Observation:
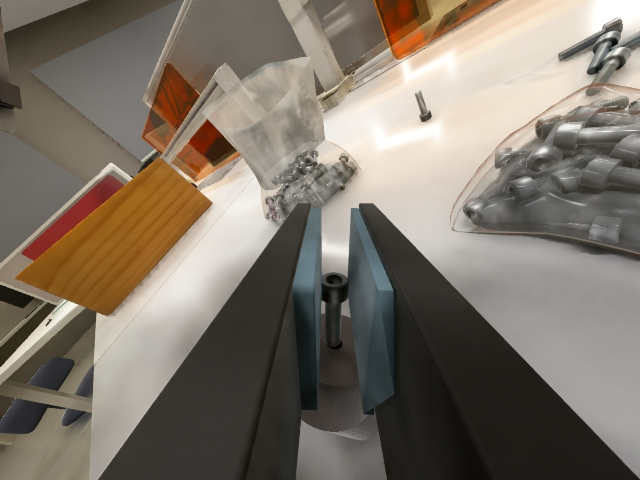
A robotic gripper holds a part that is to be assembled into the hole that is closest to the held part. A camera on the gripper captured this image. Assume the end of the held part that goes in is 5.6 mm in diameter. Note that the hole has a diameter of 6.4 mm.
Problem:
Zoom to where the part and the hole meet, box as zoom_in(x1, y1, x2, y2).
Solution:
zoom_in(300, 250, 420, 370)
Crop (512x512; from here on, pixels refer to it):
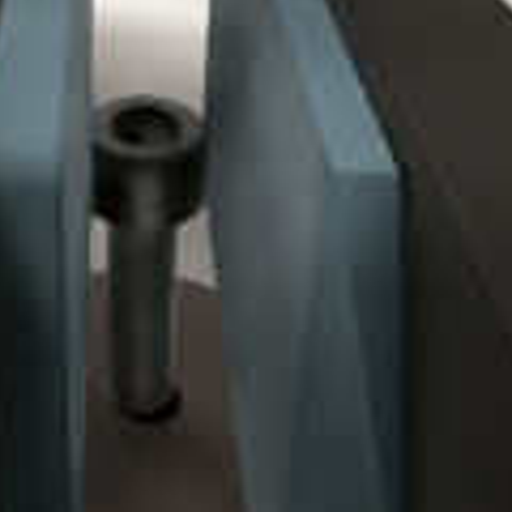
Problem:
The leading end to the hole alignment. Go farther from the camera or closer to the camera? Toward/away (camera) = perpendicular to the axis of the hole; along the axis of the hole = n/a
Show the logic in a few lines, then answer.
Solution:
Leading end at (139, 389), hole at (145, 395)
Gap along the axis ≈ 2.6 mm
Pushed straight in, it lands at (136, 413)
Its miss has a component of 19.4 px closer to the camera
Scale that way ≈ 8.74 px/mm
Offset = 19.4 / 8.74 = 2.2 mm
Final answer: farther
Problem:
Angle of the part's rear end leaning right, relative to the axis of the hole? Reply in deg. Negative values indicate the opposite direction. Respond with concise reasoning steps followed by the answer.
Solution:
Leading end at (139, 389)
20 mm back along its center line: (143, 192)
If it were straight, that would be at (164, 183)
The difference has a component of 20.0 px left
At about 13.11 px/mm, that's 20.0 / 13.11 = 1.5 mm
Its rear end leans asin(1.5 / 20) = 4° that way, so its leading end points right
Final answer: -4
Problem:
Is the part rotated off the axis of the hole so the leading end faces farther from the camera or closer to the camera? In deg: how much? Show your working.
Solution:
Leading end at (139, 389)
20 mm back along its center line: (143, 192)
If it were straight, that would be at (164, 183)
The difference has a component of 11.2 px closer to the camera
At about 7.04 px/mm, that's 11.2 / 7.04 = 1.6 mm
Its rear end leans asin(1.6 / 20) = 5° that way, so its leading end points farther from the camera
Final answer: 5 degrees farther
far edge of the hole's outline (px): (148, 369)
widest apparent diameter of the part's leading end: 66 px
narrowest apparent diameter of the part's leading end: 52 px
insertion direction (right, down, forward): [-0.08, 0.94, 0.32]
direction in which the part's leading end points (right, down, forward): [0.01, 0.92, 0.39]
